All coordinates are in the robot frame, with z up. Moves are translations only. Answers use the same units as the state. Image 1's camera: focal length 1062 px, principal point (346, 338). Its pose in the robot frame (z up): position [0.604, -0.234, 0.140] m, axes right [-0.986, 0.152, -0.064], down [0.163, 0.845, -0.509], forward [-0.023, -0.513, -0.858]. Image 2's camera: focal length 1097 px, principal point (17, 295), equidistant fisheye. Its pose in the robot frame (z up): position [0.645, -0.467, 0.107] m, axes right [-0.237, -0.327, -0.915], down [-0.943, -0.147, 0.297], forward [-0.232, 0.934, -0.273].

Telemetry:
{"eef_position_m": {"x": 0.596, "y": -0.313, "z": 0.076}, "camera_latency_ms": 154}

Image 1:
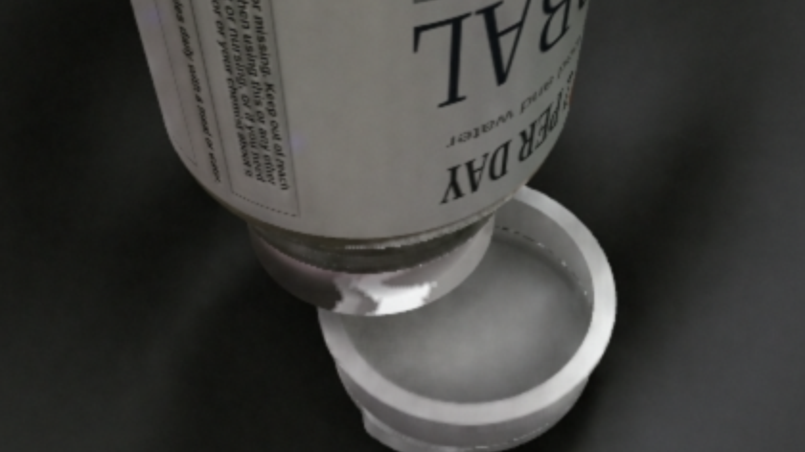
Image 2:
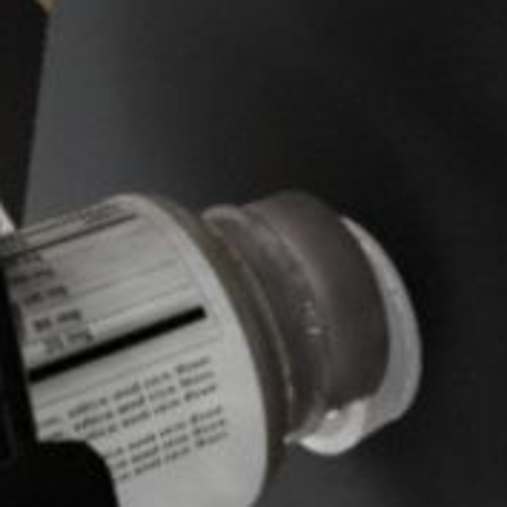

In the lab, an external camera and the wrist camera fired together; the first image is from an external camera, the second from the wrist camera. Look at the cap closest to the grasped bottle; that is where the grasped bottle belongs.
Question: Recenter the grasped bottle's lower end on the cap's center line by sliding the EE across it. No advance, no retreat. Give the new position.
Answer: {"x": 0.585, "y": -0.299, "z": 0.076}
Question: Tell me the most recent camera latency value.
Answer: 154 ms
